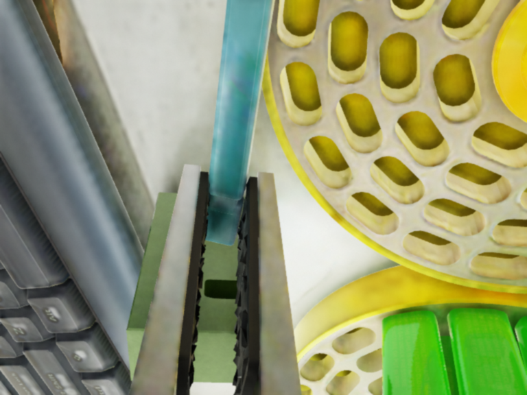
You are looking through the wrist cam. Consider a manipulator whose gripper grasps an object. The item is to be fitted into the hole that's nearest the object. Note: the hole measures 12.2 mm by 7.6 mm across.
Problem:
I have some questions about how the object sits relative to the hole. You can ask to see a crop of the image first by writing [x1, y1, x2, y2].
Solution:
[110, 80, 350, 320]
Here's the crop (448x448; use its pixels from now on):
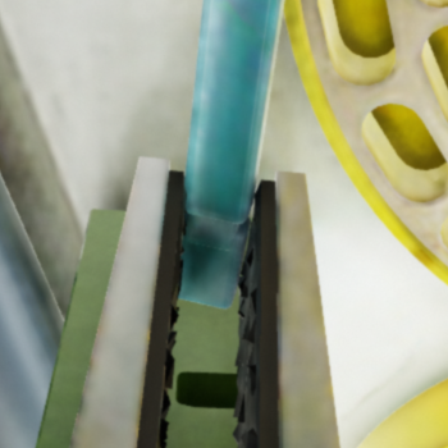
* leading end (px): (201, 295)
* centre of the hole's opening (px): (215, 390)
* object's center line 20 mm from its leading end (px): (217, 179)
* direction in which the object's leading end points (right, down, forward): [-0.16, 0.82, 0.55]
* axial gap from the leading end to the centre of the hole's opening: 19.2 mm
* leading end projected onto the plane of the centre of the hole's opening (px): (196, 389)
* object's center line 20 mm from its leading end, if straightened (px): (208, 179)
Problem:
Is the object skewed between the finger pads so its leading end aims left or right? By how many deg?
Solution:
1 deg left
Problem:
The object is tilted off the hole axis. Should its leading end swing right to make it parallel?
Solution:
yes
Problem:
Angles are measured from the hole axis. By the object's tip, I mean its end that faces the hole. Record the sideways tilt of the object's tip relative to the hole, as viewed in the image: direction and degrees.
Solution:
Left, 4°
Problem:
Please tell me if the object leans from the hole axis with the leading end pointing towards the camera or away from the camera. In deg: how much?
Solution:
1 deg towards
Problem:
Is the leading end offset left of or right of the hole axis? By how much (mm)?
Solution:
2.9 mm left
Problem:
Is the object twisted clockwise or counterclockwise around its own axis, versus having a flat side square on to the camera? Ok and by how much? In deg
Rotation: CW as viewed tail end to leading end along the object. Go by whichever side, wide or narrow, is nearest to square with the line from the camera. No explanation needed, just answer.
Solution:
10 deg clockwise
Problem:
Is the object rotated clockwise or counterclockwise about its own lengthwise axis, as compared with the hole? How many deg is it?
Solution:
13 deg clockwise
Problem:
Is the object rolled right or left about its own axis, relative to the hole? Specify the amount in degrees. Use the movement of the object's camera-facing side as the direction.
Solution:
13 deg left
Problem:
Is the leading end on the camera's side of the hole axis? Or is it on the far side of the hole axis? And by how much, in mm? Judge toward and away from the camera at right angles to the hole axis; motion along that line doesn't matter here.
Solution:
0.1 mm to the camera's side
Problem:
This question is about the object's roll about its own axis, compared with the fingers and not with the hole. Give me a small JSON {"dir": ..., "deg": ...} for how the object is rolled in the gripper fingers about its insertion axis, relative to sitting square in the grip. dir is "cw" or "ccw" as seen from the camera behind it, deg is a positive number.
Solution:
{"dir": "cw", "deg": 12}
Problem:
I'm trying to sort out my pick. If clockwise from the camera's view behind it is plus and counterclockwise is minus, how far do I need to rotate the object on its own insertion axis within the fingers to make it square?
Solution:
-12°
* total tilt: 4 deg
